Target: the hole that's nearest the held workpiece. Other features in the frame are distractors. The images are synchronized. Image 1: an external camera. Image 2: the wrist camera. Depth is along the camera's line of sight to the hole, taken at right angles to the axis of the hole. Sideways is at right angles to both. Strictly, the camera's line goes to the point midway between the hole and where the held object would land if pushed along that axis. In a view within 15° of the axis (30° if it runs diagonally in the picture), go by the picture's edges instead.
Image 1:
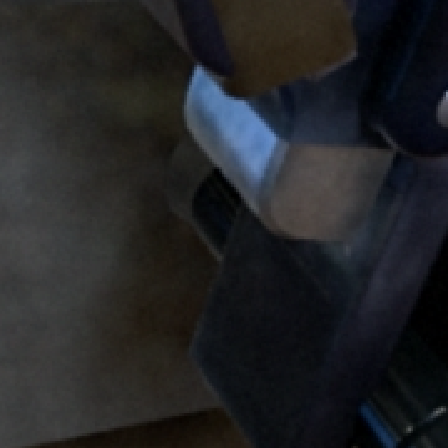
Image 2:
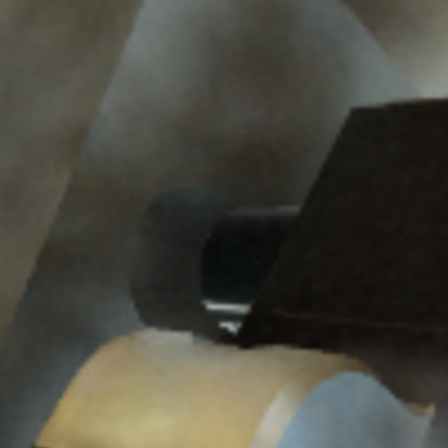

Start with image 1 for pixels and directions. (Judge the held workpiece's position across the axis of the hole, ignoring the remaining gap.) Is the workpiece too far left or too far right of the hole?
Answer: left
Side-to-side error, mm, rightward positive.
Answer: -1.4 mm
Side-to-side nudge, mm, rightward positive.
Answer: 1.4 mm
